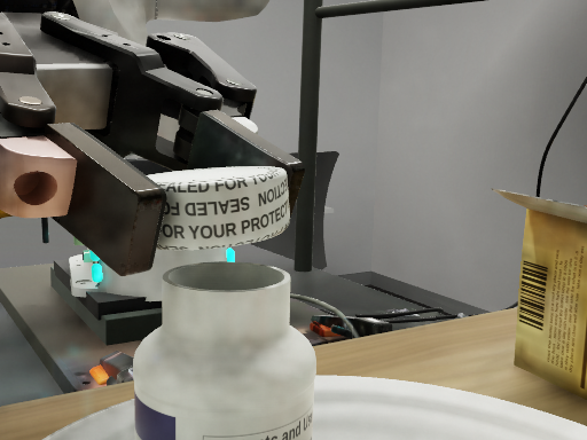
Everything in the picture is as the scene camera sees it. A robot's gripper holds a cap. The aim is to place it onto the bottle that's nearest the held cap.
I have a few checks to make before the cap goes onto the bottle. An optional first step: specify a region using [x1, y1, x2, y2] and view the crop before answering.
[70, 50, 380, 360]
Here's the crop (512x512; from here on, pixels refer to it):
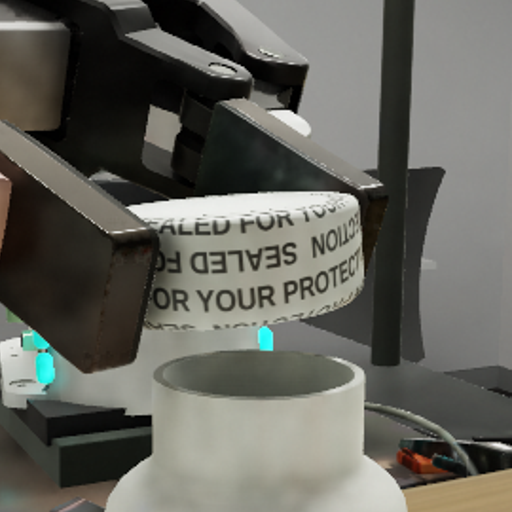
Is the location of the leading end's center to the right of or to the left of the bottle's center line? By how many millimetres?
3.9 mm left
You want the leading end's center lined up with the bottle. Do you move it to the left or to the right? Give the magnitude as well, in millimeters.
3.9 mm right
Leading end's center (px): (234, 305)
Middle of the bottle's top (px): (259, 371)
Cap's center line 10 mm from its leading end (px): (228, 239)
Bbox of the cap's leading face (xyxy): [102, 282, 363, 333]
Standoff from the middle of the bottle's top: 10.1 mm
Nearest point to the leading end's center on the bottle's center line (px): (260, 306)
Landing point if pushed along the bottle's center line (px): (233, 370)
